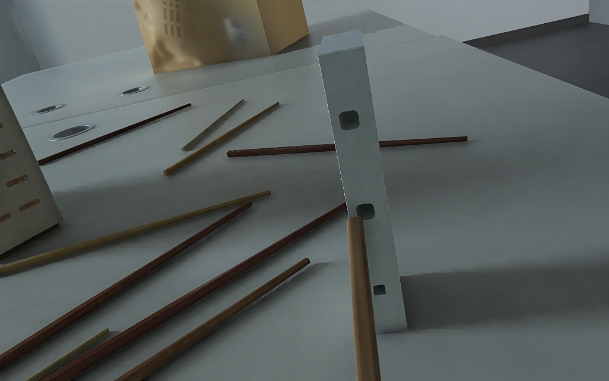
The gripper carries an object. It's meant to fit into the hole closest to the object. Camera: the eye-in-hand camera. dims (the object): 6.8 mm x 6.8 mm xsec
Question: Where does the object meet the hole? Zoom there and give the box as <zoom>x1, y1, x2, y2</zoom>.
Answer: <zoom>310, 170, 410, 270</zoom>
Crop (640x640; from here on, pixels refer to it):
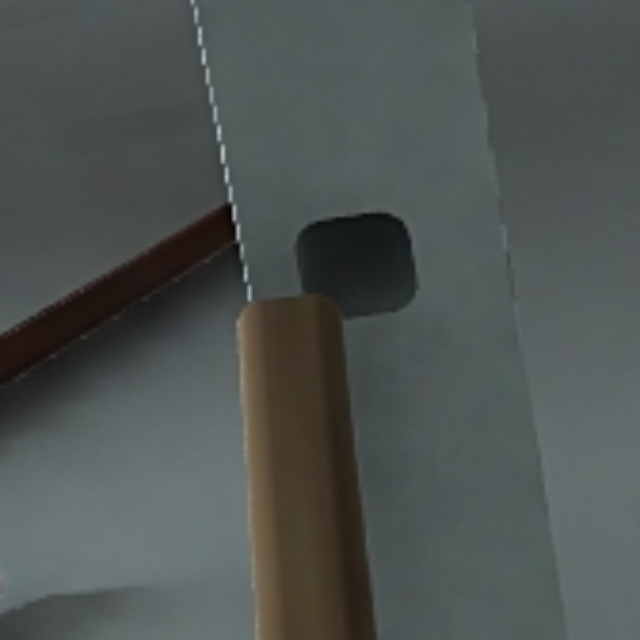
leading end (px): (292, 333)
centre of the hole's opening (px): (356, 266)
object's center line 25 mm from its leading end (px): (312, 565)
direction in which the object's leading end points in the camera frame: [0.04, -0.49, 0.87]
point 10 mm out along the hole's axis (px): (361, 337)
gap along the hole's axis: 11.6 mm
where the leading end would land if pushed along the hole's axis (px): (289, 251)
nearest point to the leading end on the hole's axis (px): (362, 349)

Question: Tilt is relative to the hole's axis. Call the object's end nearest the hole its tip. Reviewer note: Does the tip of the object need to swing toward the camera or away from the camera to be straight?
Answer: The tip needs to swing 4° away from the camera.

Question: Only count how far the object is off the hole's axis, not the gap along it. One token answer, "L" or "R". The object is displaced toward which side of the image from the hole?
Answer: L

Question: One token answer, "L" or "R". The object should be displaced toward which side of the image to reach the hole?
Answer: R

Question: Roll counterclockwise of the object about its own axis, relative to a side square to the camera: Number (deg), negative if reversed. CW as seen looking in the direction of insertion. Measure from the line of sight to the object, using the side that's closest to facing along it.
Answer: 3

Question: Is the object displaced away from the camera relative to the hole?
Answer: No

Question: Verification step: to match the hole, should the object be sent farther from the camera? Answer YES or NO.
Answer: YES

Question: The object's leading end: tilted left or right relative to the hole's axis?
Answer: left

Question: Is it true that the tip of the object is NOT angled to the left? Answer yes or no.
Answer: no
